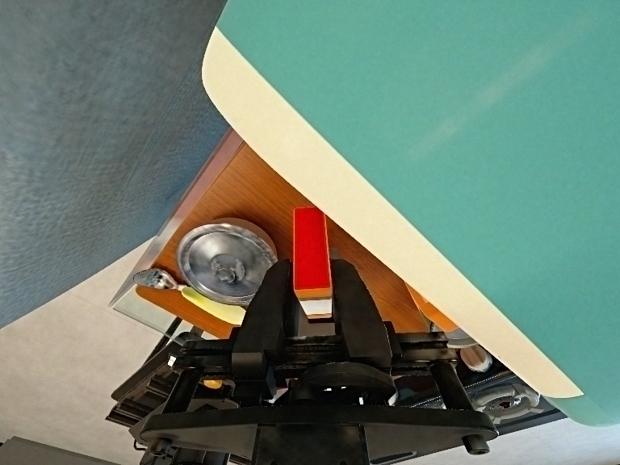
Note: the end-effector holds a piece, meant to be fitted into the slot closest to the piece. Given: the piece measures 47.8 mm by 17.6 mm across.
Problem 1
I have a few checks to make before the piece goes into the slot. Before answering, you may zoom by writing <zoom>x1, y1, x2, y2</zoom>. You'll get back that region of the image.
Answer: <zoom>220, 220, 380, 380</zoom>
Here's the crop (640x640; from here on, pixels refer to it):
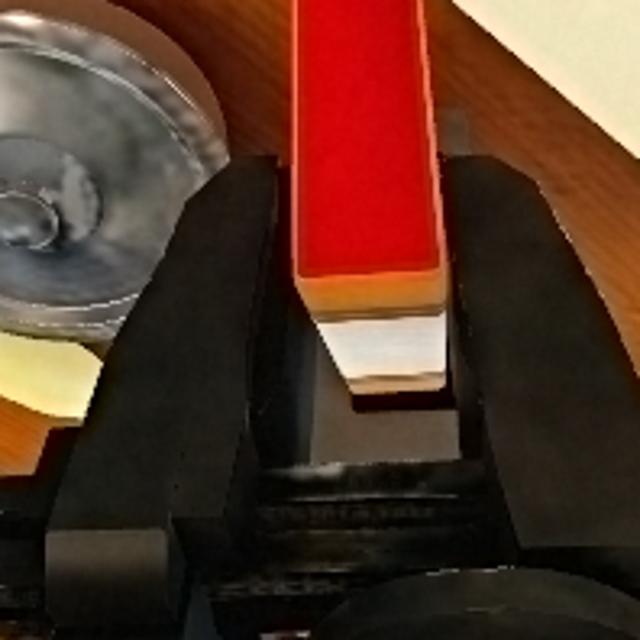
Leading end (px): (390, 265)
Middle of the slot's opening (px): (401, 272)
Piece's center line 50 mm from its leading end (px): (373, 164)
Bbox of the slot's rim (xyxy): [347, 151, 464, 413]
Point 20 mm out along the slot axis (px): (396, 240)
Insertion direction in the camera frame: [0.09, 0.51, 0.86]
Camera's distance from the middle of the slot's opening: 17.5 cm
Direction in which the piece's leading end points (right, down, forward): [0.08, 0.52, 0.85]
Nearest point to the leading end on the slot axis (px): (401, 272)
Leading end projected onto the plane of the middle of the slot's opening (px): (390, 265)
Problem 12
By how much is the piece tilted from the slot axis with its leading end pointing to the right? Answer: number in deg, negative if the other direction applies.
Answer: 0
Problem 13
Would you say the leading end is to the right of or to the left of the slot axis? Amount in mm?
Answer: Left, 1.8 mm
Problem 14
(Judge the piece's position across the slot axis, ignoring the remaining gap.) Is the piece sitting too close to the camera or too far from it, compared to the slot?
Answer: Too far
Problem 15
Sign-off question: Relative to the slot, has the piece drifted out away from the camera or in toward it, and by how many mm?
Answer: Out away from the camera, 1.7 mm
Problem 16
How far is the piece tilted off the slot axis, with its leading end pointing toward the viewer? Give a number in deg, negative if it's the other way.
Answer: +1
